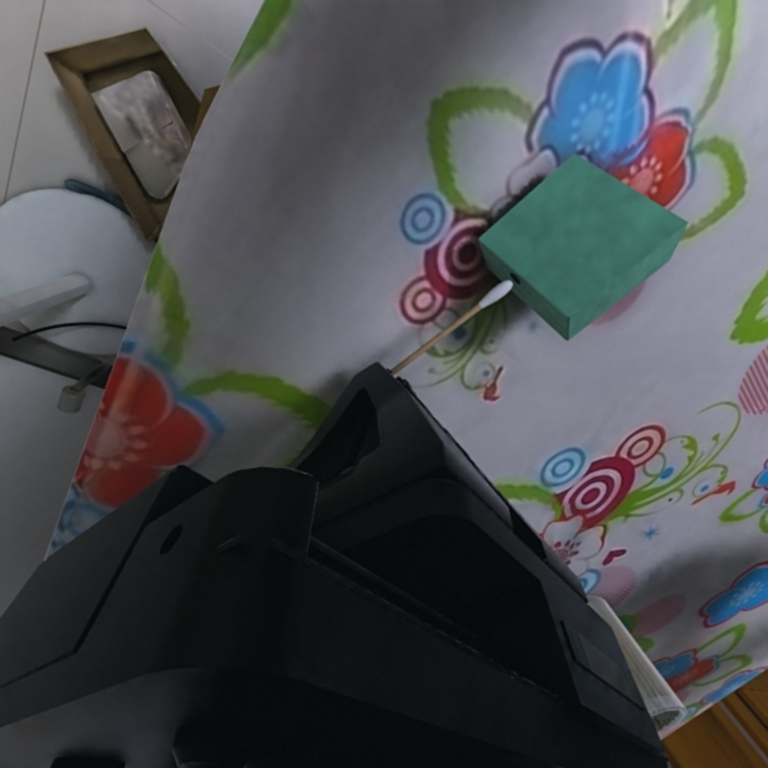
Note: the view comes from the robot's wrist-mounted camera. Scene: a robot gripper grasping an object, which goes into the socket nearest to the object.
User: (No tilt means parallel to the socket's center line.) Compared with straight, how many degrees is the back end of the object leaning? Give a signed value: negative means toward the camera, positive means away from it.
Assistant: +4°
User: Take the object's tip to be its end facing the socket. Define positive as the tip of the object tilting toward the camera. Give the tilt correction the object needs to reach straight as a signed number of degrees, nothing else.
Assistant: -4
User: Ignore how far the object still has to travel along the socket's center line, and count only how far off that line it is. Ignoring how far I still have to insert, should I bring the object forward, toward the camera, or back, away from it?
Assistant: I should bring it back.
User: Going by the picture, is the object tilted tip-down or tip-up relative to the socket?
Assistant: tip-down
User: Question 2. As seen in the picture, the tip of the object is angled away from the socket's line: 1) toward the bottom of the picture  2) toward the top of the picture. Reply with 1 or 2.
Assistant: 1
